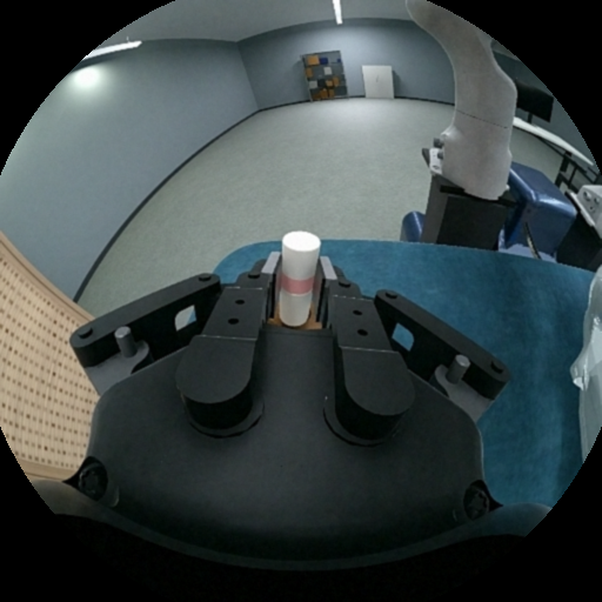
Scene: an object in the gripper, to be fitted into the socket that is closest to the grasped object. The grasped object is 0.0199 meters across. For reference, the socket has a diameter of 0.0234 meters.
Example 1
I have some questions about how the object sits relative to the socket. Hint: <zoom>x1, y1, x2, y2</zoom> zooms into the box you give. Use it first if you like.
<zoom>180, 170, 350, 340</zoom>
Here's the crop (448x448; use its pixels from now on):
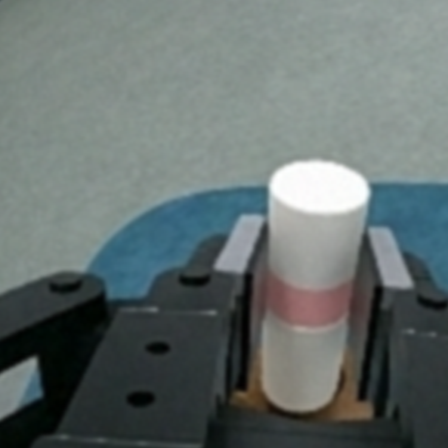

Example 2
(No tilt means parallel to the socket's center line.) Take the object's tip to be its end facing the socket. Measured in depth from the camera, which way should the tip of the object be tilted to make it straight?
Toward the camera

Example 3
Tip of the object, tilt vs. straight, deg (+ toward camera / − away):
-10°

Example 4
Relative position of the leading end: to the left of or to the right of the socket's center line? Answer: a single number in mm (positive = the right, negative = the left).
-1.1

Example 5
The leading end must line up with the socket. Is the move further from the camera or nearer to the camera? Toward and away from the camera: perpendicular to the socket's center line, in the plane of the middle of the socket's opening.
further

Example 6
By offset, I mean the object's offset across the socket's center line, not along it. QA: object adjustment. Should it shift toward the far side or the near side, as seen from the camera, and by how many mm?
Far side, 7.6 mm

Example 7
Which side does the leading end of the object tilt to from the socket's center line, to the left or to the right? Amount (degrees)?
6 degrees left

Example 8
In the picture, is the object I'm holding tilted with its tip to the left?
Yes

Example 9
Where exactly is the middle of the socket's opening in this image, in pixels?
(303, 378)

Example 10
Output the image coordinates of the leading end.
(299, 383)

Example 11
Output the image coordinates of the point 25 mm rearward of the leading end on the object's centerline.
(306, 314)

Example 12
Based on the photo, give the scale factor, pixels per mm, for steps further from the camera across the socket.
2.3

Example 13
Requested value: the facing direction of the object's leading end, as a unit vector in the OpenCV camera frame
[-0.09, 0.68, 0.72]
